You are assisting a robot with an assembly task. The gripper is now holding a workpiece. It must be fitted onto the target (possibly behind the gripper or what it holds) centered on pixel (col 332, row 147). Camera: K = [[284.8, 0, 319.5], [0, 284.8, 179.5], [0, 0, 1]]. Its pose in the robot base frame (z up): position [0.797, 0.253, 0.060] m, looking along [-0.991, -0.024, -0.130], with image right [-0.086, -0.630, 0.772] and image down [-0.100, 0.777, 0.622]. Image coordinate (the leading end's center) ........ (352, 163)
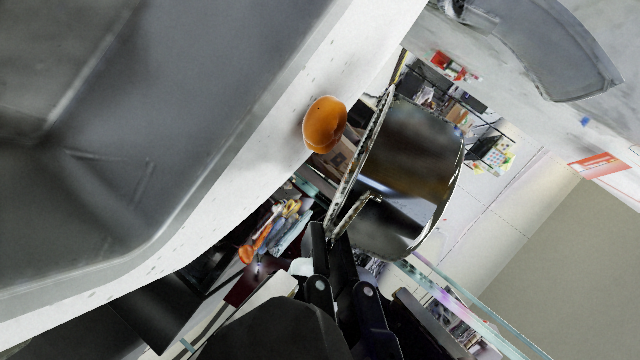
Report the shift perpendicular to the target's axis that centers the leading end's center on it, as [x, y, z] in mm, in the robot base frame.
[8.4, 1.4, 0.0]
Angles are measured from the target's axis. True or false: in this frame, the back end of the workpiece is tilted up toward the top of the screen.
True
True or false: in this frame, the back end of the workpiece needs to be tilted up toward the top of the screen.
False
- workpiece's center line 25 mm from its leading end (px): (381, 176)
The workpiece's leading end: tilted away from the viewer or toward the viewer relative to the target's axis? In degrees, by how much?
7° toward
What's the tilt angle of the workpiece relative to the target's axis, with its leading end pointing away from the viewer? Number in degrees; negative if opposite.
-7
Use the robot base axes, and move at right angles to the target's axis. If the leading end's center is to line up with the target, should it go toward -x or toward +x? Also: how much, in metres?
Can't tell exactly from this view: somewhere between 0.0010 m -x and 0.0150 m +x. I'd look again from closer, or from another side.
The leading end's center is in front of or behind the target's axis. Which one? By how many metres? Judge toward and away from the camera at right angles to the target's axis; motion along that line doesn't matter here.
Unclear from this view: probably between 0.0010 m behind and 0.0200 m behind. A closer look or another angle would help.
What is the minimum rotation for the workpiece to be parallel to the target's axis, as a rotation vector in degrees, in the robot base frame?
[-14, 5, 0]
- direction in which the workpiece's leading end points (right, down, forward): [-0.90, -0.43, 0.03]
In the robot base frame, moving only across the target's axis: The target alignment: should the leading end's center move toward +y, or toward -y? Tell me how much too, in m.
0.0014 m +y
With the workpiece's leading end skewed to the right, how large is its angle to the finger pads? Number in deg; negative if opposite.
-68
